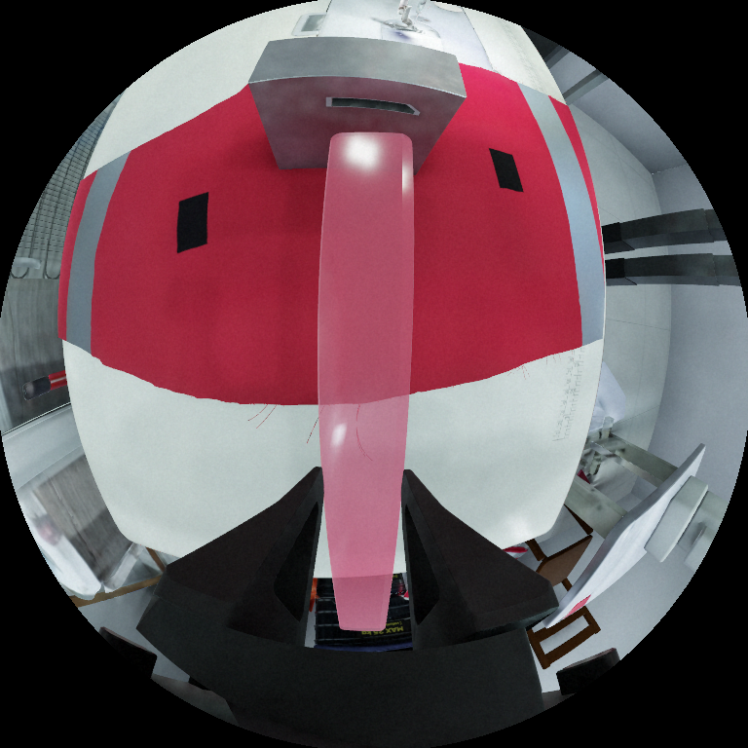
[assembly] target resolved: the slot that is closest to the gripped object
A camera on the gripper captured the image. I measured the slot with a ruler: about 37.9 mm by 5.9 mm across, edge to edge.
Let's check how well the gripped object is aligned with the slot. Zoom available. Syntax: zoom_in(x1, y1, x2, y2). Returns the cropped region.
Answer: zoom_in(160, 60, 580, 480)
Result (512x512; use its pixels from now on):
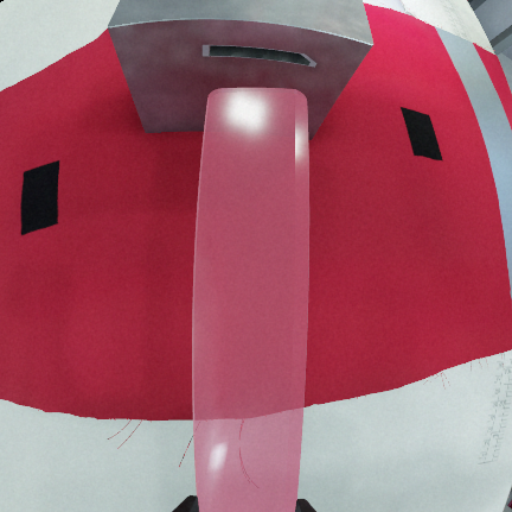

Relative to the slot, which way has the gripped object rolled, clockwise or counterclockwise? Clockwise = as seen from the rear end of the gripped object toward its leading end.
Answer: Counterclockwise

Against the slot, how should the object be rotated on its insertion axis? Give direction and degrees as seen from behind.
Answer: Clockwise 8°

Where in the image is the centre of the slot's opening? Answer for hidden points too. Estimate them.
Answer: (260, 53)

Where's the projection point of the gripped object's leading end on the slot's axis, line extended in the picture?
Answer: (259, 84)

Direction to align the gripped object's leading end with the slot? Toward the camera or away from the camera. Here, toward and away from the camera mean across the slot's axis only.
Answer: Toward

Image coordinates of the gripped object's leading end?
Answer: (258, 89)

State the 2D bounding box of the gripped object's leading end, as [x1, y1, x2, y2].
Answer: [212, 87, 301, 94]

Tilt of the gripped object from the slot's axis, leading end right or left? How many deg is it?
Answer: 0 deg

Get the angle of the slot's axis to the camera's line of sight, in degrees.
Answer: 42 deg

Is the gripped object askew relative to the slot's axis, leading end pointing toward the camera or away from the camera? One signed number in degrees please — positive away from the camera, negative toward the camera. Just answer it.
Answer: 1

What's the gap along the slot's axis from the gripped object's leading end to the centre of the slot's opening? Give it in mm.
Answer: 18.3 mm

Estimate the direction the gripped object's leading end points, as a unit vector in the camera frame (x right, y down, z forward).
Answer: [0.03, -0.98, -0.18]

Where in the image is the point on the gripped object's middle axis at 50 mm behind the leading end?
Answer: (253, 206)
